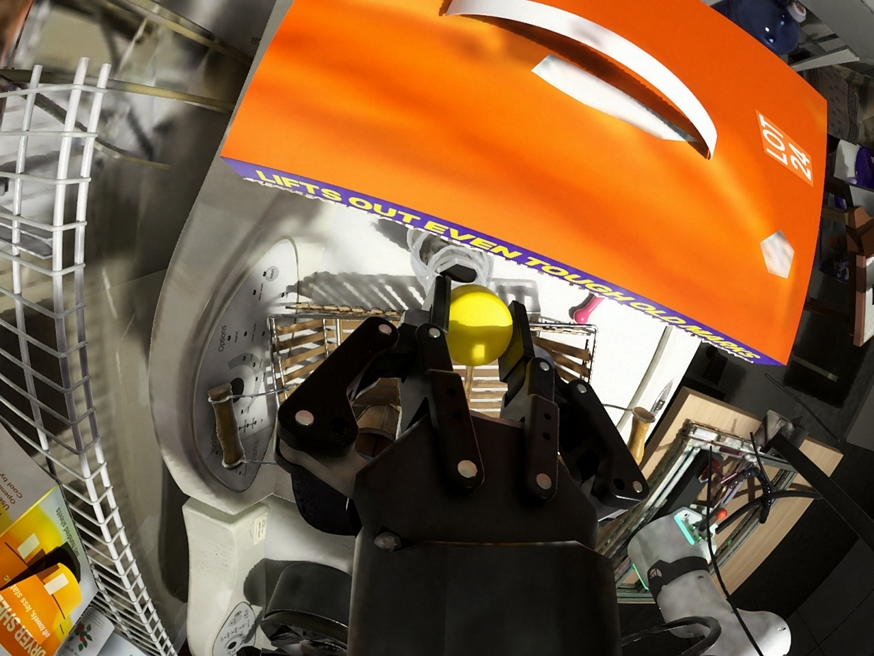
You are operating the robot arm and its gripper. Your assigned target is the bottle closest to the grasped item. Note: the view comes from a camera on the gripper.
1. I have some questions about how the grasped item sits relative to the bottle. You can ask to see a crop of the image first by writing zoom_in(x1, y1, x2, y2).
zoom_in(400, 250, 540, 390)
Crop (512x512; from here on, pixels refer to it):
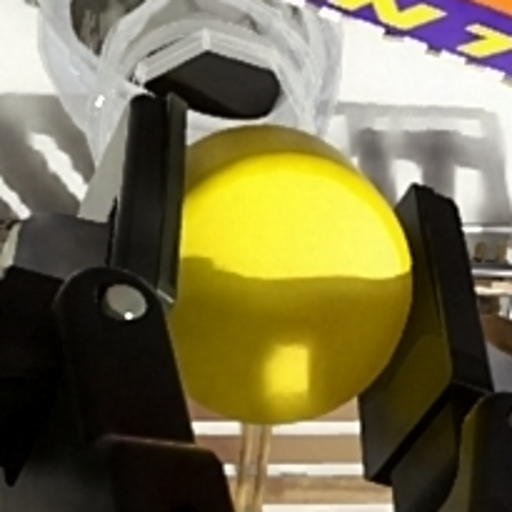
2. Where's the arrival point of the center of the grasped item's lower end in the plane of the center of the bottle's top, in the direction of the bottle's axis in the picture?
[247, 196]
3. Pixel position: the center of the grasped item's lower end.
[258, 257]
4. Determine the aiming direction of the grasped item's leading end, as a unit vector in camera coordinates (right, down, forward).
[-0.11, -0.30, 0.95]
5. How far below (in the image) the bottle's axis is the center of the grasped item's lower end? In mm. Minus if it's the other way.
+8.7
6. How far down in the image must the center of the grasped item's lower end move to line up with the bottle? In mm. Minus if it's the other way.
-8.7
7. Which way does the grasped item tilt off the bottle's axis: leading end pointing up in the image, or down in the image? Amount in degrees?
down, 0.7°
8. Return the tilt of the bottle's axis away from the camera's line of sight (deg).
12.6°
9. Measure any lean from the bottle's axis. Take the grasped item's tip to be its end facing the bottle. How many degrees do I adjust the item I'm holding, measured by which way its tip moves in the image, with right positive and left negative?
8.0°
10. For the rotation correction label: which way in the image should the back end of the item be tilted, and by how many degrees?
Left, 8.0°
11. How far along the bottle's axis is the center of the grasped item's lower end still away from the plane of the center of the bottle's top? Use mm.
Unclear from nearly end-on: probably 25 to 48 mm. A side view would settle it.
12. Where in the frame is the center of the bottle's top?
[214, 140]
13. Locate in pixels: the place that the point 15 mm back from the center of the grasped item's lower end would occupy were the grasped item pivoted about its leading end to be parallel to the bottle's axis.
[264, 293]
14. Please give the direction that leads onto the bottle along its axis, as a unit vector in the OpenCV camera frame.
[0.03, -0.31, 0.95]
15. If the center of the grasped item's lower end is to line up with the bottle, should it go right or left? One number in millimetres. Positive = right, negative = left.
-5.0
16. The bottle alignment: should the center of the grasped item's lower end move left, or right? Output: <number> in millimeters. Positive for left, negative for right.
+5.0
